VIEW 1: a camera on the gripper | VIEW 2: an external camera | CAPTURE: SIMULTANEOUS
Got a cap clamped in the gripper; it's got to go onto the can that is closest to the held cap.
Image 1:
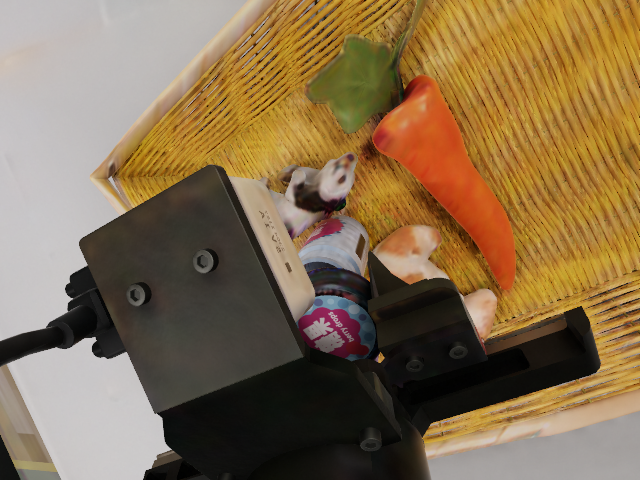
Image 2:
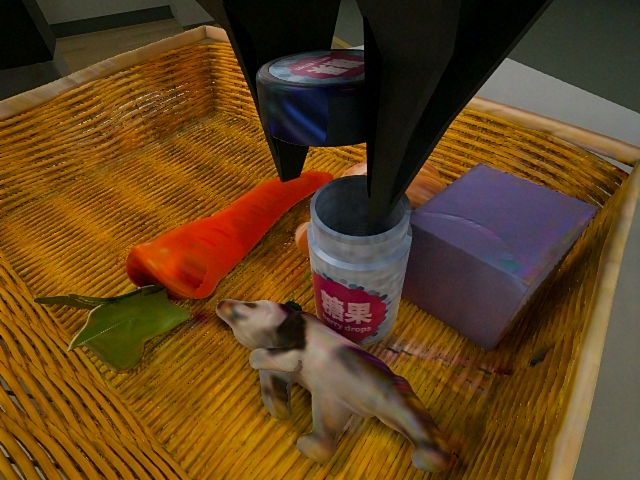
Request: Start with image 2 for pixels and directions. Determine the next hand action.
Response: Swing the cap's rear end 6° towards the camera, pivoting on its leading end. Move the cap 10.5 mm right and 9.6 mm towards the camera. Then guide it straight on.
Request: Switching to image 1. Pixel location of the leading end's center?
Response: (332, 312)
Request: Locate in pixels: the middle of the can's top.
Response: (320, 290)
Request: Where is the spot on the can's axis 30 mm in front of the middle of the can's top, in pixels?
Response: (308, 318)
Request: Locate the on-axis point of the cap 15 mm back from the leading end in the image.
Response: (330, 331)
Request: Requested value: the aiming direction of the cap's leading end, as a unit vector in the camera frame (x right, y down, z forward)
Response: [0.09, -0.39, 0.92]
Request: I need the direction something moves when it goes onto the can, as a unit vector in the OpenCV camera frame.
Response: [0.20, -0.35, 0.91]
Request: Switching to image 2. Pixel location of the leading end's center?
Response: (331, 117)
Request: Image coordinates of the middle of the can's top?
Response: (359, 204)
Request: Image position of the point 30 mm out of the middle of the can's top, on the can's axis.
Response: (362, 136)
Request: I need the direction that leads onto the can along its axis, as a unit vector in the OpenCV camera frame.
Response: [0.05, 0.70, 0.72]
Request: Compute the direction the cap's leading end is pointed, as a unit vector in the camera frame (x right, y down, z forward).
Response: [0.05, 0.77, 0.63]
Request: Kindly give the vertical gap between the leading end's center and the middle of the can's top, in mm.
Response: 32.3 mm
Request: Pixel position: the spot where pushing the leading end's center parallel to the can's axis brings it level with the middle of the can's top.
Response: (334, 189)
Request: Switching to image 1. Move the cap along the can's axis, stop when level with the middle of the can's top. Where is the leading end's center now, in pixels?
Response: (342, 282)
